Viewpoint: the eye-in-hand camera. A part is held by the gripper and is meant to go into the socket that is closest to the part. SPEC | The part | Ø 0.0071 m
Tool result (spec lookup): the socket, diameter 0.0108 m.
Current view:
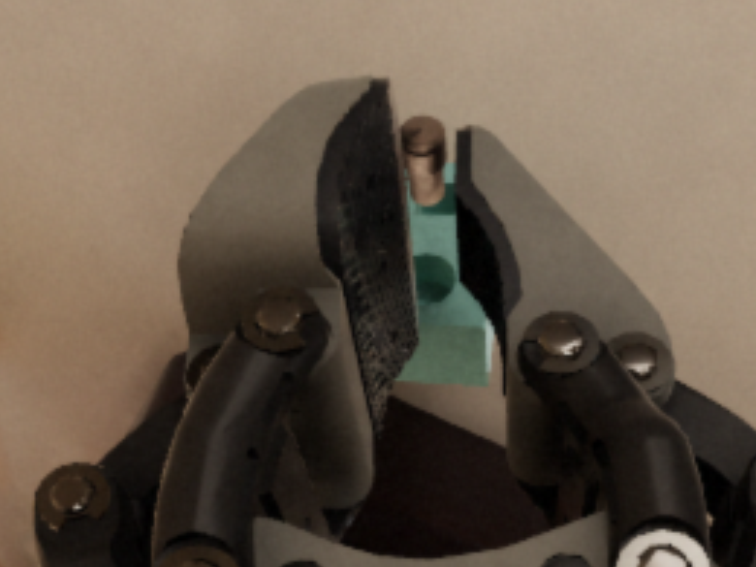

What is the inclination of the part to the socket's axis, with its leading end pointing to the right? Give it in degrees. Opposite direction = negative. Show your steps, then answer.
Leading end at (427, 194)
10 mm back along its center line: (424, 154)
If it were straight, that would be at (423, 156)
The difference has a component of 1.2 px to the right
At about 6.38 px/mm, that's 1.2 / 6.38 = 0.2 mm
Its rear end leans asin(0.2 / 10) = 1° that way, so its leading end points to the left
=> -1
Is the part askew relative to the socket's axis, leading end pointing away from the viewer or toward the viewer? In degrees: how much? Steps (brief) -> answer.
If it were straight, the part would be seen about 37° from end-on
It's seen about 39° from end-on
Its rear end leans 39 - 37 = 2° away from the viewer, so its leading end points toward the viewer
=> toward, 2°
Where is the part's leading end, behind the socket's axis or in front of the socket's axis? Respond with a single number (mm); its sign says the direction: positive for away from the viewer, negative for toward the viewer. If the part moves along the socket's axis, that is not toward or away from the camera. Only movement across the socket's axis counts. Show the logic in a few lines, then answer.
Leading end at (427, 194), socket at (425, 279)
Gap along the axis ≈ 21.3 mm
Pushed straight in, it lands at (435, 264)
Its miss has a component of 12.7 px away from the viewer
Scale that way ≈ 4.63 px/mm
Offset = 12.7 / 4.63 = 2.7 mm
=> 2.7
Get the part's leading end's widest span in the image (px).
35 px
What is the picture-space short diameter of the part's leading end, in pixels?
27 px
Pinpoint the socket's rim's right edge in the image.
(456, 275)
